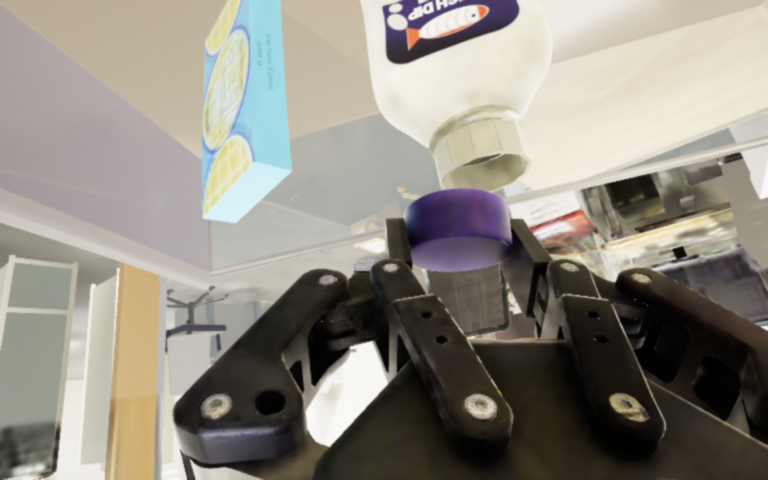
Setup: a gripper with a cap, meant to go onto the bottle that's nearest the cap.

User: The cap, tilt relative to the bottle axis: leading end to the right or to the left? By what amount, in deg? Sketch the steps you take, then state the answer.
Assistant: Leading end at (454, 213)
10 mm back along its center line: (455, 237)
If it were straight, that would be at (459, 237)
The difference has a component of 3.3 px to the left
At about 2.65 px/mm, that's 3.3 / 2.65 = 1.2 mm
Its rear end leans asin(1.2 / 10) = 7° that way, so its leading end points to the right
Final answer: right, 7°
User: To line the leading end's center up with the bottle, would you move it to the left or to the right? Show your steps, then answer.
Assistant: Leading end at (454, 213), bottle at (485, 176)
Gap along the axis ≈ 12.9 mm
Pushed straight on, it lands at (447, 183)
Its miss has a component of 38.7 px to the left
Scale that way ≈ 2.57 px/mm
Offset = 38.7 / 2.57 = 15.1 mm
Final answer: right
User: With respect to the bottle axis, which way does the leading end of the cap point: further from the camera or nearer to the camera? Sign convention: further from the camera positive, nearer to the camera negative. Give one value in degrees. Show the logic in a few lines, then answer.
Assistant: If it were straight, the cap would be seen about 69° from end-on
It's seen about 65° from end-on
Its rear end leans 69 - 65 = 4° nearer to the camera, so its leading end points further from the camera
Final answer: 4
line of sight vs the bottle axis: 65°
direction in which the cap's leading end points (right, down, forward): [-0.01, -0.93, 0.37]
